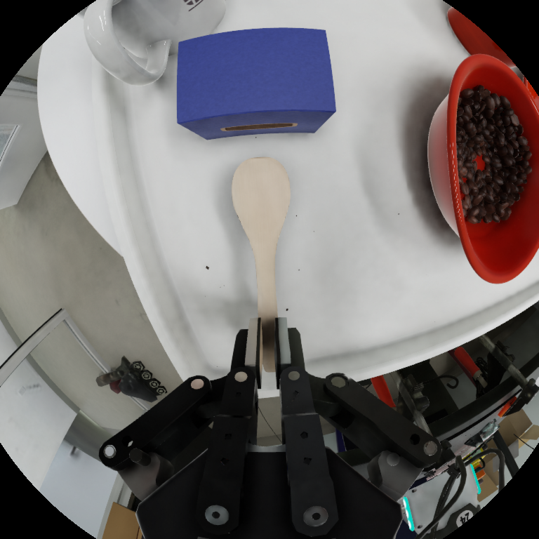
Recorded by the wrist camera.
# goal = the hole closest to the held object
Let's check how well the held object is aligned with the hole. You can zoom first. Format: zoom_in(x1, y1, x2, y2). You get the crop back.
zoom_in(60, 60, 350, 350)
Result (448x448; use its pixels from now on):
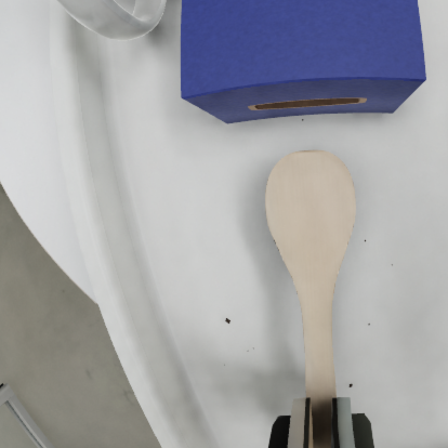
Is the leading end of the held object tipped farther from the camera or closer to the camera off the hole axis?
Farther
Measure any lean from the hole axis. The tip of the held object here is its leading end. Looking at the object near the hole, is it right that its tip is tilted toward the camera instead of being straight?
No
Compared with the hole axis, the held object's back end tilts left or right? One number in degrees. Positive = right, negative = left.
0
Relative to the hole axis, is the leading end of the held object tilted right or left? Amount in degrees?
0°
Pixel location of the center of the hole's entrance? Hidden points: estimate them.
[307, 103]
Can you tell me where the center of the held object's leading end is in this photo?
[308, 150]
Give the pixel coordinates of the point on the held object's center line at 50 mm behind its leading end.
[315, 297]
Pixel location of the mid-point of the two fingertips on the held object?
[322, 414]
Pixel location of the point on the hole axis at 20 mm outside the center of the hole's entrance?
[310, 158]
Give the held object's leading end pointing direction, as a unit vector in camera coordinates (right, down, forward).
[-0.05, -0.96, -0.27]
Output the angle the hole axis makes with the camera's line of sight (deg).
76°
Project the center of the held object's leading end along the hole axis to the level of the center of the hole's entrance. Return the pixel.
[305, 100]
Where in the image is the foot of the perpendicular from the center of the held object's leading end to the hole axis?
[310, 151]
